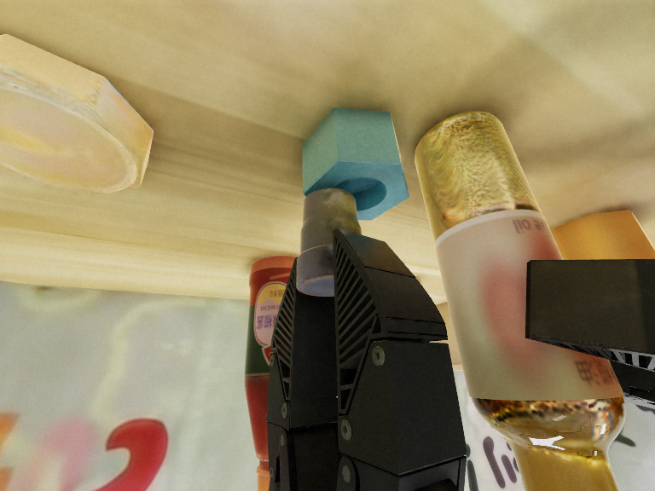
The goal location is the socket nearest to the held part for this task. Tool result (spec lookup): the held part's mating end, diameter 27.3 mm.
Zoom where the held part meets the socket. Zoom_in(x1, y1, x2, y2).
zoom_in(260, 80, 470, 290)
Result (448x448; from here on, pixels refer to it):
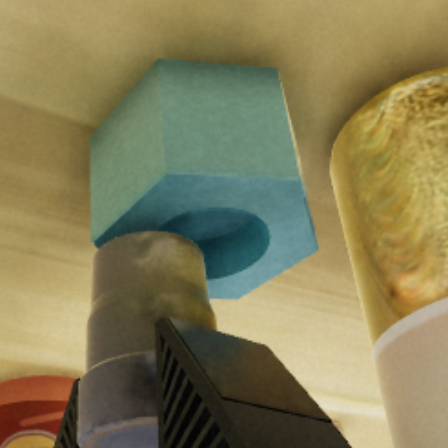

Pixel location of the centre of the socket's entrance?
[208, 247]

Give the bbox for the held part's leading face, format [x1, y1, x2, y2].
[91, 229, 203, 291]

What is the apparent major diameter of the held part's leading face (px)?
113 px

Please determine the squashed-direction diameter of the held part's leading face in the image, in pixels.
61 px

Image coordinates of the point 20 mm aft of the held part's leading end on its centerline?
[152, 339]

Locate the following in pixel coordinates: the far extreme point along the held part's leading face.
[152, 291]

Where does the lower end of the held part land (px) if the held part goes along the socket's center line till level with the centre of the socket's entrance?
[147, 261]

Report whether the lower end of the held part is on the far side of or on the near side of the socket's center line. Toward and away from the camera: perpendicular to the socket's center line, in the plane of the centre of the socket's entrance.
far side

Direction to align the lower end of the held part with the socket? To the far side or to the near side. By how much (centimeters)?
near side, 0.33 cm

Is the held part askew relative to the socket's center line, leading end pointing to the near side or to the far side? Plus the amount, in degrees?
near side, 1°

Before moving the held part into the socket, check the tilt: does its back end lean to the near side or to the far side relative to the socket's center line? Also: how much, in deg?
far side, 1°

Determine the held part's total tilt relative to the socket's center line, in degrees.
1°
